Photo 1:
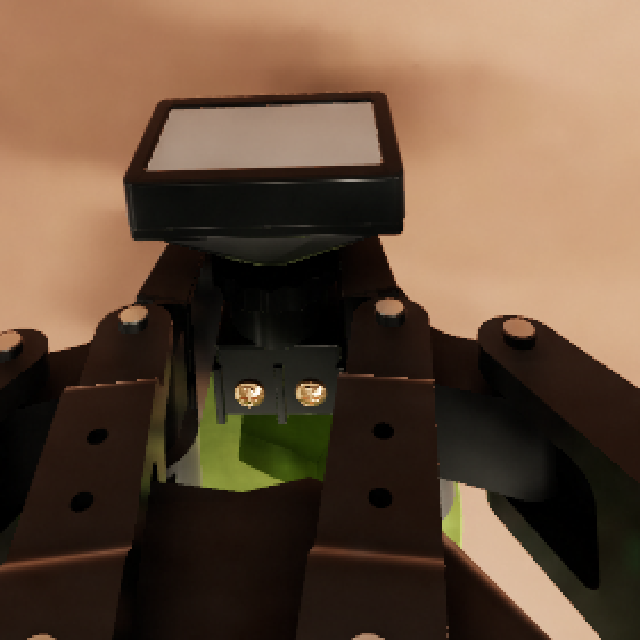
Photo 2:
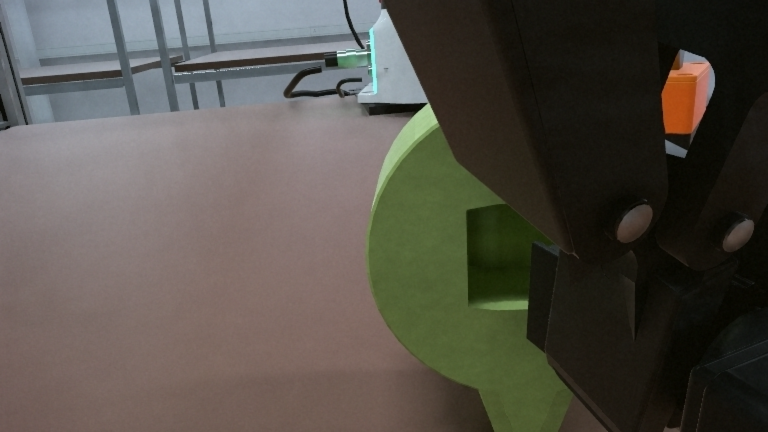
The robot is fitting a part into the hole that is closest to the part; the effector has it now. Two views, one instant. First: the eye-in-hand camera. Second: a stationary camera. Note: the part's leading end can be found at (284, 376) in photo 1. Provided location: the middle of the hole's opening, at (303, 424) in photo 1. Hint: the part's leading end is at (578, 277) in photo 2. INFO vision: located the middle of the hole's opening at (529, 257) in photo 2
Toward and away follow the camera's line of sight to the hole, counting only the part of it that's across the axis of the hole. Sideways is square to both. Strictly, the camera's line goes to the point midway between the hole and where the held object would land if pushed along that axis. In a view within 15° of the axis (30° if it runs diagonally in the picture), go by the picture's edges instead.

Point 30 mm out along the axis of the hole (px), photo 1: (361, 326)
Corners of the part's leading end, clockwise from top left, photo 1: (230, 334), (343, 333), (348, 425), (217, 425)
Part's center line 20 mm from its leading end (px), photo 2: (652, 321)
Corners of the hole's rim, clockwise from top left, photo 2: (466, 205), (595, 199), (589, 307), (468, 311)
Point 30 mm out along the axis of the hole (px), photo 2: (559, 321)
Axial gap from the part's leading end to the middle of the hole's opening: 10 mm
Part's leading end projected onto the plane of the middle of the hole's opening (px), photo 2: (567, 259)
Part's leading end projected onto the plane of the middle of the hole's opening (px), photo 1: (267, 406)
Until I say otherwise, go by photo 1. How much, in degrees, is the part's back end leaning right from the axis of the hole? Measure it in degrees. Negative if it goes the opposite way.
-26
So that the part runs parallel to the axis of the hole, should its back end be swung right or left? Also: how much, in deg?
26° right
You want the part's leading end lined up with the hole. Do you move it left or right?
Right
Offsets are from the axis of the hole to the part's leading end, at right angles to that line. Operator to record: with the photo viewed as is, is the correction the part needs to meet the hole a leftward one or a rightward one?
Rightward
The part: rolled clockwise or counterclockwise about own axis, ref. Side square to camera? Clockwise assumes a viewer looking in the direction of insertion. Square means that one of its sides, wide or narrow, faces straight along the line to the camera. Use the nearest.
Clockwise
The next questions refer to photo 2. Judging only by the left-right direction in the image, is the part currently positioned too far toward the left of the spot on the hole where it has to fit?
No
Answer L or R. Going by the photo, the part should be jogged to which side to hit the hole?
L
